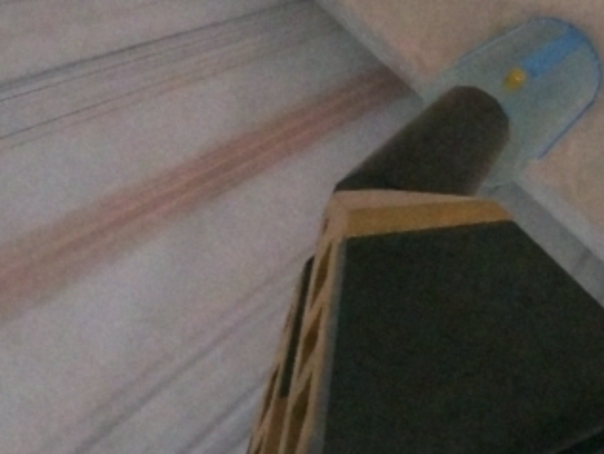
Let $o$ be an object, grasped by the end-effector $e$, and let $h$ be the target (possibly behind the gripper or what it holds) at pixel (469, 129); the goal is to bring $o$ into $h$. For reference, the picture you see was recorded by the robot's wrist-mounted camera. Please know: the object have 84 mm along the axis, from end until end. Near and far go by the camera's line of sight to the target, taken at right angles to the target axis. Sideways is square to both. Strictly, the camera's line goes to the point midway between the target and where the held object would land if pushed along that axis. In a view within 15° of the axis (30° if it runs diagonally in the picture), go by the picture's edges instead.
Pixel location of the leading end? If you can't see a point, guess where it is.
x=469, y=125

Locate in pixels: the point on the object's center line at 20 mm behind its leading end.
x=449, y=148

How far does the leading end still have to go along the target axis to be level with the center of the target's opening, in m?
0.005 m

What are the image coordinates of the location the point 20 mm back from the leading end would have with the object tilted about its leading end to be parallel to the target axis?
x=437, y=149

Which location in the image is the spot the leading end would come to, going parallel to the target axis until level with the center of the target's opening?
x=477, y=119

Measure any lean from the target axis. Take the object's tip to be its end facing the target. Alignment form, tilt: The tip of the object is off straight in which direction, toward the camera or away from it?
The tip is off straight by 13.9° away from the camera.

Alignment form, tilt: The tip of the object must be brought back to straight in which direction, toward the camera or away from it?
The tip must be brought back 13.9° toward the camera.

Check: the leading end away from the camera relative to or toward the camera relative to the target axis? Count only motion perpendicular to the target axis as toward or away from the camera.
Toward

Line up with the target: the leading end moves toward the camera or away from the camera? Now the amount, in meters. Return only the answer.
Away, 0.007 m
